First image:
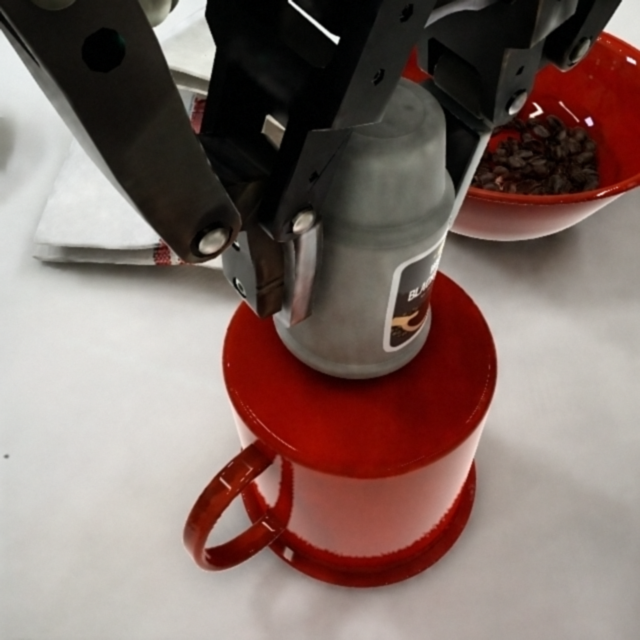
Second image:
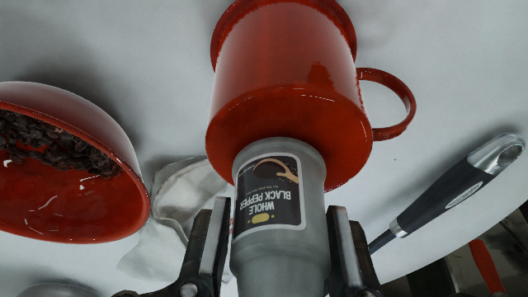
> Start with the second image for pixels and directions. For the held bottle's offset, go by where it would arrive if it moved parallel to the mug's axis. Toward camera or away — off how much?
7.8 mm away from the camera.

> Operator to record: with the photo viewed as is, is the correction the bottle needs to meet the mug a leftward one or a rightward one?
Rightward

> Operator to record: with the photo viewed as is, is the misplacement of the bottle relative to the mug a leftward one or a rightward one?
Leftward

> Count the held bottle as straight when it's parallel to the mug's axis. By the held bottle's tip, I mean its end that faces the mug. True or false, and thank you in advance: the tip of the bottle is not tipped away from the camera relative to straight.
False

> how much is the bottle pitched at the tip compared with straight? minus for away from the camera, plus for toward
-3.7°
